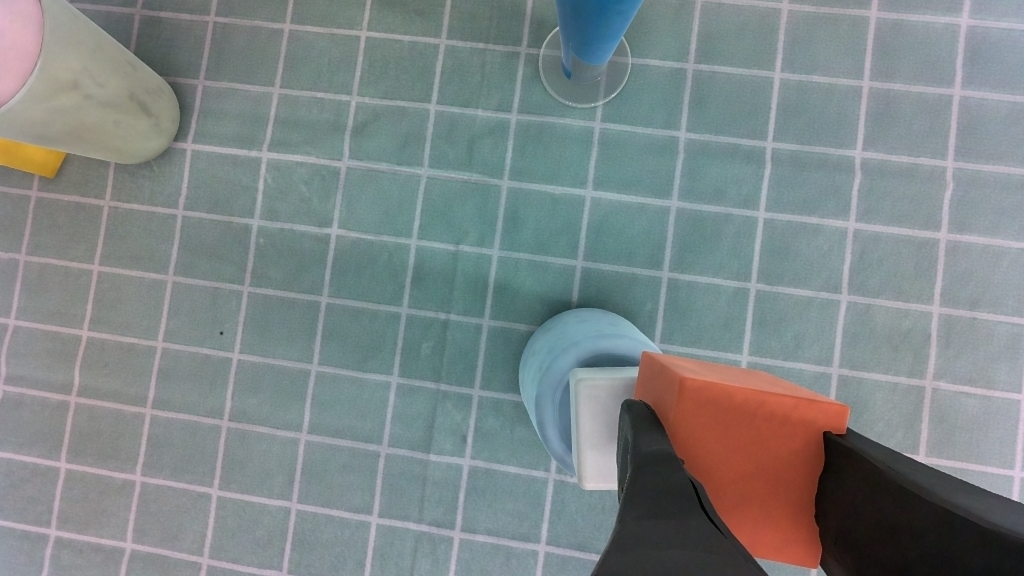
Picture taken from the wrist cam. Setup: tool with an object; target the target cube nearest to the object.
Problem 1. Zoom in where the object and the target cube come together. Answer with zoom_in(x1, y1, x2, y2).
zoom_in(460, 150, 870, 560)
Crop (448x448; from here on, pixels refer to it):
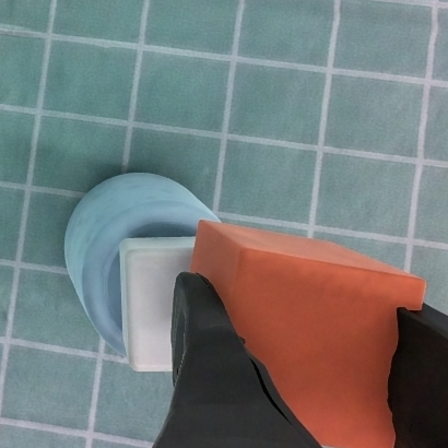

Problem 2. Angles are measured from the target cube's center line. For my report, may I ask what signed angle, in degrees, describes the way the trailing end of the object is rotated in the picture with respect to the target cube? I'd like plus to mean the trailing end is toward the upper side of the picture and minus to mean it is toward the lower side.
-4°

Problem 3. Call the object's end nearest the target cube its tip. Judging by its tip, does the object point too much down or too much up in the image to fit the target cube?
up

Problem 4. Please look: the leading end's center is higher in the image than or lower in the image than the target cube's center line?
higher

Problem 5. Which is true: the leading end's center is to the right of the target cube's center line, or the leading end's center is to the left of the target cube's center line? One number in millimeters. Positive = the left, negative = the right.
-15

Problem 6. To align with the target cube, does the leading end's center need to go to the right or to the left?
left

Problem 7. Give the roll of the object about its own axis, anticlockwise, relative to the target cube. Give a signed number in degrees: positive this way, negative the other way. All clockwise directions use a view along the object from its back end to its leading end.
-12

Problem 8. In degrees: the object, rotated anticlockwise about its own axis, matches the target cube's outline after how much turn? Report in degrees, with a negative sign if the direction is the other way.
12
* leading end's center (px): (252, 295)
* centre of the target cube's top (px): (188, 311)
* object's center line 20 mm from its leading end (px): (284, 324)
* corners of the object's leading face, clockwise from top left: (198, 218), (332, 241), (307, 373), (174, 347)
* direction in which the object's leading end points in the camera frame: [0.05, -0.02, 1.00]
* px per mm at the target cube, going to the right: 3.7
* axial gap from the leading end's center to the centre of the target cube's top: 7 mm
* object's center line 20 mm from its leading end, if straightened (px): (283, 318)
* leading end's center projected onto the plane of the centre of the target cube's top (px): (244, 289)
